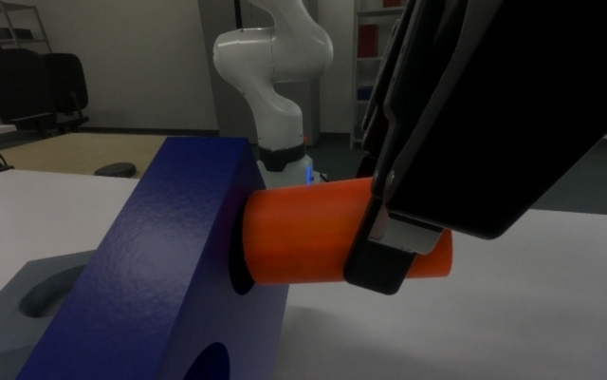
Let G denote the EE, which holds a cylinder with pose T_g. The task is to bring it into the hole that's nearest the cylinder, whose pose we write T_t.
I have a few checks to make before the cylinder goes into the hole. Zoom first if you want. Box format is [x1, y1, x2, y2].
[160, 130, 390, 360]
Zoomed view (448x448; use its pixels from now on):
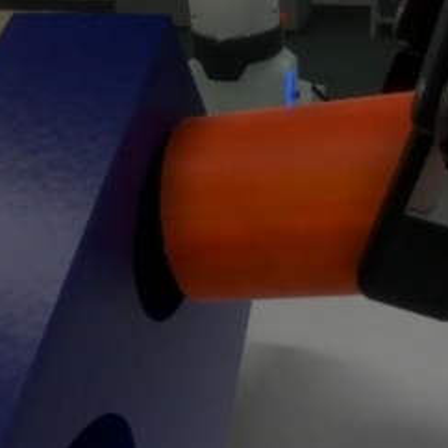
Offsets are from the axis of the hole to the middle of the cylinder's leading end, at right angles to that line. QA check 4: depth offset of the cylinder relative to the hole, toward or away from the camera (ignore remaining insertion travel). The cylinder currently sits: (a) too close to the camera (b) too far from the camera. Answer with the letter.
b
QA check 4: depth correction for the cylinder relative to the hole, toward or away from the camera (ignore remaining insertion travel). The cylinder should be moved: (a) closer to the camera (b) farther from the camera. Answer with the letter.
a
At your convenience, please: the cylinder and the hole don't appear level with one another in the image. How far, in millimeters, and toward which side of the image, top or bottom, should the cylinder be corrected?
Toward the bottom, 3.9 mm
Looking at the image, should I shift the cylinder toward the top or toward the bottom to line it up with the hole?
Shift it toward the bottom of the image.
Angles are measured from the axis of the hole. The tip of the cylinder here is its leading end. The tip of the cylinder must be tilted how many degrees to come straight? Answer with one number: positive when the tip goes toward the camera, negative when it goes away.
+2°
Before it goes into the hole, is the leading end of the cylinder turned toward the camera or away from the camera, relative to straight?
away
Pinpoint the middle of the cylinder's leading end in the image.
[197, 207]
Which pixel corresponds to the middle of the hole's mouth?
[175, 221]
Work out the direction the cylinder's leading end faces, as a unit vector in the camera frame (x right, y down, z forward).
[-0.97, 0.11, 0.20]
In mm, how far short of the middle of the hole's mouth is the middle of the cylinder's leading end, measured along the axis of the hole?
4.0 mm
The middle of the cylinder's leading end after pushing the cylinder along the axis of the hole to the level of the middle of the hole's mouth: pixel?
[182, 206]
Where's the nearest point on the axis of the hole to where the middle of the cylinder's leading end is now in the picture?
[191, 223]
